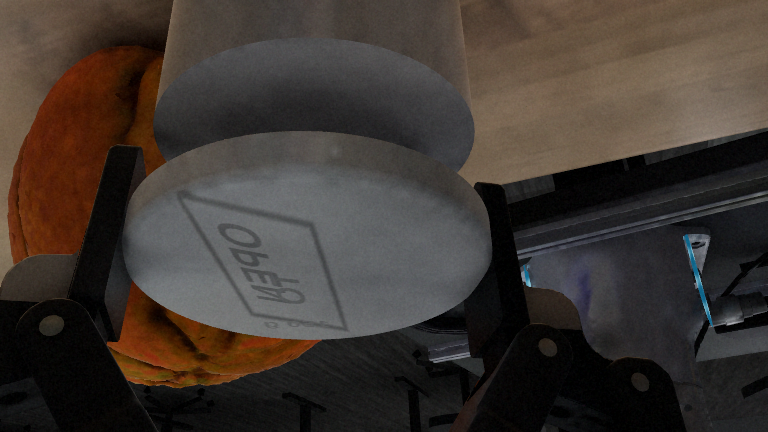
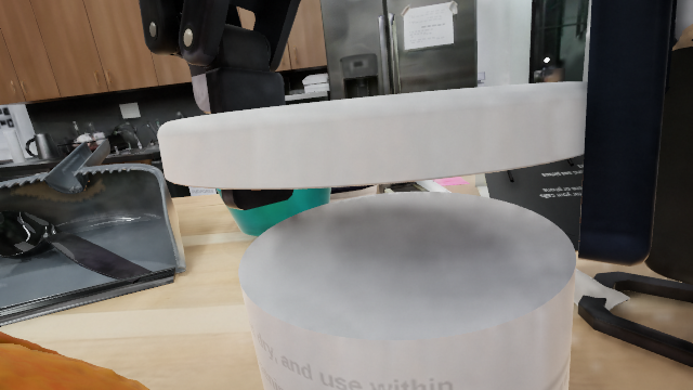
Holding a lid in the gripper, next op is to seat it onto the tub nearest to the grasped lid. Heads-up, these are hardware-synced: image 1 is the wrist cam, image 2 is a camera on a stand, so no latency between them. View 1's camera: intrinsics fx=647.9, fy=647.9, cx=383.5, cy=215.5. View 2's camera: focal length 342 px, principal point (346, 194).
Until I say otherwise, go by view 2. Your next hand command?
Swing the lid's back end 3 deg toward the viewer, pivoting on its leading end. Move the lid 3.2 mm to the right and 4.4 mm away from the viewer. Then push it straight on.
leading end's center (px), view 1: (312, 241)
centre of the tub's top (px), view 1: (317, 148)
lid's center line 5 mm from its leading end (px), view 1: (312, 261)
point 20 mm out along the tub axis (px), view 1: (316, 223)
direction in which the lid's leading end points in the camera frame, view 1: [-0.04, -0.85, 0.52]
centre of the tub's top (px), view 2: (393, 234)
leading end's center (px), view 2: (371, 150)
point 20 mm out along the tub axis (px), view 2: (386, 153)
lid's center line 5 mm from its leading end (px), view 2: (369, 126)
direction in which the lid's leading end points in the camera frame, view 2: [0.09, 0.97, 0.22]
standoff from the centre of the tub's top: 21.7 mm
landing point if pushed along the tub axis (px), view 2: (380, 243)
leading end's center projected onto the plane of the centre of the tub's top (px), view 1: (314, 160)
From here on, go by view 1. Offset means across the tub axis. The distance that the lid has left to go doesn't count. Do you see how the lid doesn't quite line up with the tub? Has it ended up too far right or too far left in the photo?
It's ended up too far left.
